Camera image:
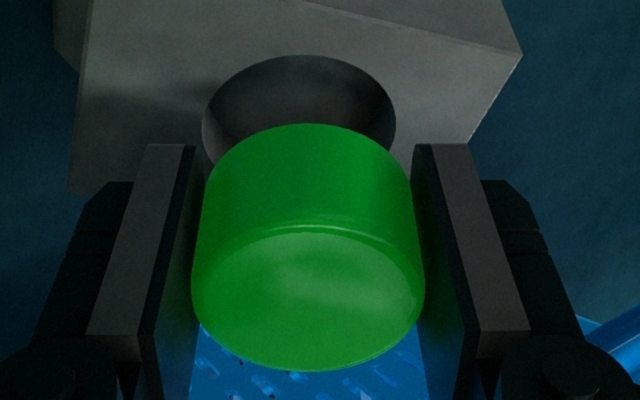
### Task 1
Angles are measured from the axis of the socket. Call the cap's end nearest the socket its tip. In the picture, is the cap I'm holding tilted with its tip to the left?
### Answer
No

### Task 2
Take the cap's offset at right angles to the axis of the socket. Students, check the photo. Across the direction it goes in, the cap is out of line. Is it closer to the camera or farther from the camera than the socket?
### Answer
Closer

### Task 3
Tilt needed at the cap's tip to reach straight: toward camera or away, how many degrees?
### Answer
Toward, 7°
